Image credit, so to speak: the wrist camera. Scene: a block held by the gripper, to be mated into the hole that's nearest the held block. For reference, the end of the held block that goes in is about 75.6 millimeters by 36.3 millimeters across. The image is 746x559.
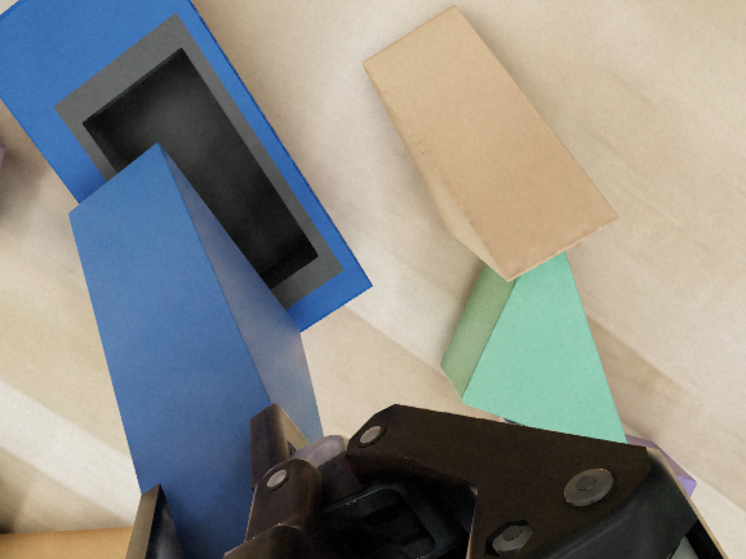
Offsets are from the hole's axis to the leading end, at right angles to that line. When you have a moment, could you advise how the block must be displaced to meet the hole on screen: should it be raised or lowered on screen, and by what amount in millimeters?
Raised, 24.6 mm

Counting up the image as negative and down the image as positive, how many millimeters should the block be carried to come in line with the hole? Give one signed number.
-24.6 mm

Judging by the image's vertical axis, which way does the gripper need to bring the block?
Up

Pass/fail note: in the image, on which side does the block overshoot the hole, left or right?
Left

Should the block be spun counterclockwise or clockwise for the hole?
Clockwise

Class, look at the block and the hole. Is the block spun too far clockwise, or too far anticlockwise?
anticlockwise

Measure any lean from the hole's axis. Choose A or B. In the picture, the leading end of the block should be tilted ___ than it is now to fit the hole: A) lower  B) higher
A
